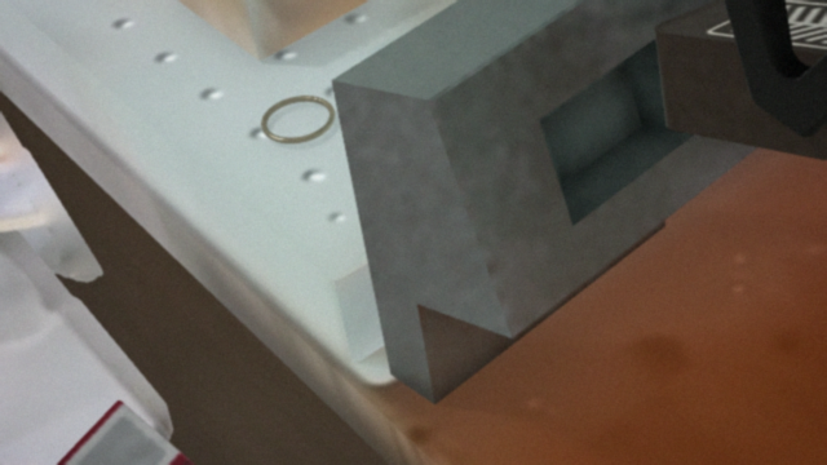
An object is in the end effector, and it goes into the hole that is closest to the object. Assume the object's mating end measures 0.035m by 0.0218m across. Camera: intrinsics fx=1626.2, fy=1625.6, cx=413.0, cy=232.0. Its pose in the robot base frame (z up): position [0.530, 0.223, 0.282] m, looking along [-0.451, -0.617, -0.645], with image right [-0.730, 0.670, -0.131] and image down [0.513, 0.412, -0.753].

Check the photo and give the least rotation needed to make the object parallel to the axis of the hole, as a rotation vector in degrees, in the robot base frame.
[0, 0, -1]
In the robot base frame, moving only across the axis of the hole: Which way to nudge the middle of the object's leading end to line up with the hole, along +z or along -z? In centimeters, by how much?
-z, 0.37 cm
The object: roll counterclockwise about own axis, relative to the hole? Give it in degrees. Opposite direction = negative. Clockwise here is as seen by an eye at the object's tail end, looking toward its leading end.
-11
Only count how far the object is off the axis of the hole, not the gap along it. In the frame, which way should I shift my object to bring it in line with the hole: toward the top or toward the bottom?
bottom
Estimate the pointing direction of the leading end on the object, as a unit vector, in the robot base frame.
[0.02, -0.96, -0.27]
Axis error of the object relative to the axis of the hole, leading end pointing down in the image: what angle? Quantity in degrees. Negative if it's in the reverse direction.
0
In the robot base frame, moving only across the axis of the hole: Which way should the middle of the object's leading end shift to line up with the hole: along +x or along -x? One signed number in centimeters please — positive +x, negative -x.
2.67
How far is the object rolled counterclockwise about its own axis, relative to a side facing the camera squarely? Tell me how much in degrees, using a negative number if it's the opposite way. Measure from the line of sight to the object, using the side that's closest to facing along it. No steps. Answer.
22
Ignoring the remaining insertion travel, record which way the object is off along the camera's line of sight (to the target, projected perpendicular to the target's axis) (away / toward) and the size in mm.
Away, 19.7 mm
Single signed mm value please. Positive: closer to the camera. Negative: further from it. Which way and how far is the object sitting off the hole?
-19.7
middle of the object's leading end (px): x=702, y=55
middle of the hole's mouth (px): x=619, y=128
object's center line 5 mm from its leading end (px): x=720, y=57
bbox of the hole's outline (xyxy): [538, 31, 693, 226]
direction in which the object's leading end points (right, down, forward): [-0.62, -0.18, 0.76]
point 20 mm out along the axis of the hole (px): x=688, y=141
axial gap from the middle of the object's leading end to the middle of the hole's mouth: 0.18 cm
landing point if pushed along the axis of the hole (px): x=696, y=54
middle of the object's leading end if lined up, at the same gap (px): x=625, y=129
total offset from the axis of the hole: 2.70 cm
